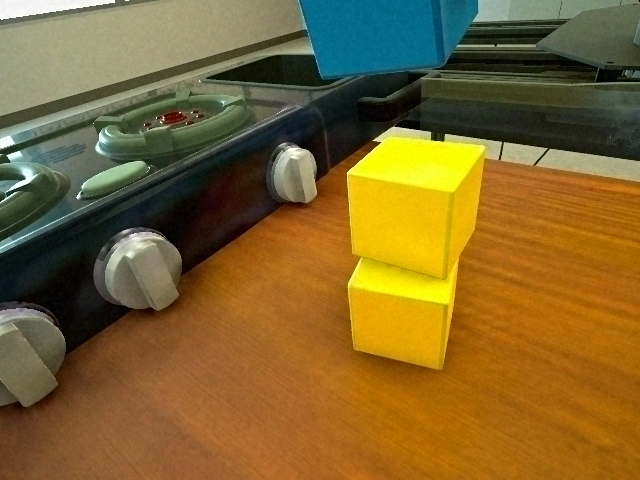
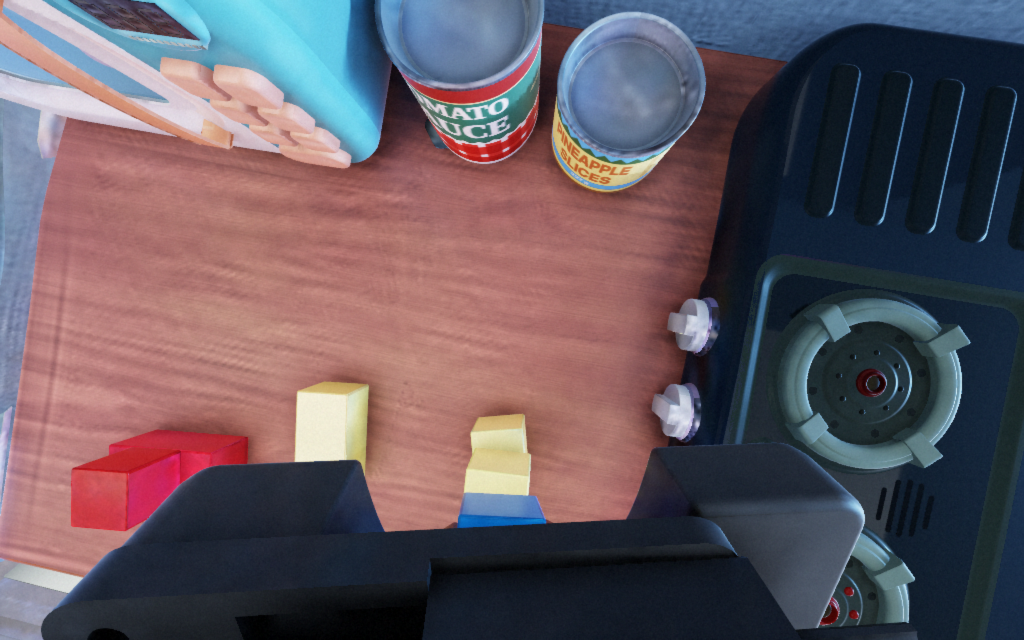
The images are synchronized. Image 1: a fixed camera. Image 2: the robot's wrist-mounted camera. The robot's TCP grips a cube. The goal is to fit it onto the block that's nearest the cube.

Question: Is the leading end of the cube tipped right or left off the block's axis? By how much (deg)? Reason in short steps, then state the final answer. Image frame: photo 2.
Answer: Leading end at [498, 531]
10 mm back along its center line: [498, 541]
If it were straight, that would be at [495, 547]
The difference has a component of 2.0 px right
At about 2.72 px/mm, that's 2.0 / 2.72 = 0.7 mm
Its tail end leans asin(0.7 / 10) = 4° that way, so its leading end points left
Answer: left, 4°
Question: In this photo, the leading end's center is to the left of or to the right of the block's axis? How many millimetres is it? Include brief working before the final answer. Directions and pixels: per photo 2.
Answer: Leading end at [498, 531], block at [494, 502]
Gap along the axis ≈ 29.2 mm
Pushed straight on, it lands at [503, 496]
Its miss has a component of 7.1 px right
Scale that way ≈ 2.14 px/mm
Offset = 7.1 / 2.14 = 3.3 mm
Answer: right, 3.3 mm
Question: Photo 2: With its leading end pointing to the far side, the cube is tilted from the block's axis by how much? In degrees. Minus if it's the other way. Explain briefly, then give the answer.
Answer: Leading end at [498, 531]
10 mm back along its center line: [498, 541]
If it were straight, that would be at [495, 547]
The difference has a component of 5.6 px to the near side
At about 2.66 px/mm, that's 5.6 / 2.66 = 2.1 mm
Its tail end leans asin(2.1 / 10) = 12° that way, so its leading end points to the far side
Answer: 12
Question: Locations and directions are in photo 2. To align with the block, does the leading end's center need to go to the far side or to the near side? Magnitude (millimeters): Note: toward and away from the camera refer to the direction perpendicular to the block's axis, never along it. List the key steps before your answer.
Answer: Photo 2: leading end at [498, 531], block at [494, 502]
Photo 1: leading end at [399, 47], block at [416, 158]
Let g be the gap along the axis, d the offset away from photo 2's camera, and s the offset to the right in photo 2
s ≈ 3.3 mm
In photo 2 it looks 9.9 mm out along the axis: 0.45 g + 0.89 d - 0.02 s = 9.9
In photo 1 it looks 25.9 mm out along the axis: 0.91 g + 0.37 d + 0.17 s = 25.9
Solving: g = 29.3 mm, d = -3.6 mm
Answer: far side, 3.6 mm
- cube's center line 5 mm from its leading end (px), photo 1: [395, 25]
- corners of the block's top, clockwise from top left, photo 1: [343, 173], [387, 135], [487, 144], [456, 190]
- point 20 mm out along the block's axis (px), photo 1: [418, 84]
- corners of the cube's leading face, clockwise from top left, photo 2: [463, 491], [537, 495], [533, 572], [457, 569]
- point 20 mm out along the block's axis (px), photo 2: [490, 526]
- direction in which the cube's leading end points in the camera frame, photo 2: [-0.06, 0.17, 0.98]
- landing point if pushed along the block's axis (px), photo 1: [399, 161]
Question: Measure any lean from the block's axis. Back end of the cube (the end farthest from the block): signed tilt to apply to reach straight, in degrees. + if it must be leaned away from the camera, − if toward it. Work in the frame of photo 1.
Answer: 9°
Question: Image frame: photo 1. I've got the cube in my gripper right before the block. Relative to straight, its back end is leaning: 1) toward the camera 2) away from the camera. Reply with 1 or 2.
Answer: 1
